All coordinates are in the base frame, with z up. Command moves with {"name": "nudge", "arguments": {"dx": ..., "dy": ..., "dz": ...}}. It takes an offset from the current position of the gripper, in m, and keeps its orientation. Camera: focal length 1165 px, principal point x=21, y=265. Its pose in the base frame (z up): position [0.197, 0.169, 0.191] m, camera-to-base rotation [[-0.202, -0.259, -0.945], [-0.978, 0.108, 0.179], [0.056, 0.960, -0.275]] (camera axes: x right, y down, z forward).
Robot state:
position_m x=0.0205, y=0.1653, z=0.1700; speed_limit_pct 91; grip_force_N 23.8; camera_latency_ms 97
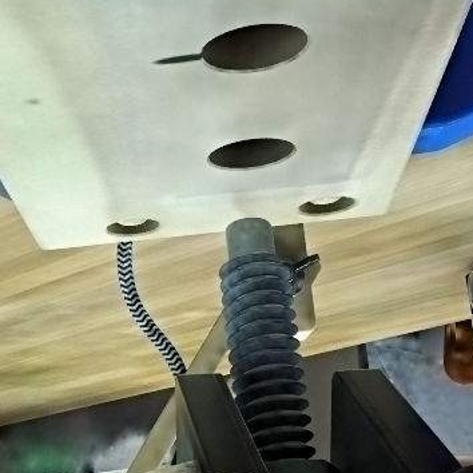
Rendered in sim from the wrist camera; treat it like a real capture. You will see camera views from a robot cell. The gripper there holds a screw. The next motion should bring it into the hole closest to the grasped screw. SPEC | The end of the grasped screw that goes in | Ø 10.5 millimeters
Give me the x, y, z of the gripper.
x=0.0205, y=0.1653, z=0.1700
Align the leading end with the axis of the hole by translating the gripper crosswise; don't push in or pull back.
{"name": "nudge", "arguments": {"dx": -0.0033, "dy": -0.0020, "dz": 0.0000}}
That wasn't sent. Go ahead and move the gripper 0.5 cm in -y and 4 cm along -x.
{"name": "nudge", "arguments": {"dx": -0.0400, "dy": -0.0050, "dz": 0.0000}}
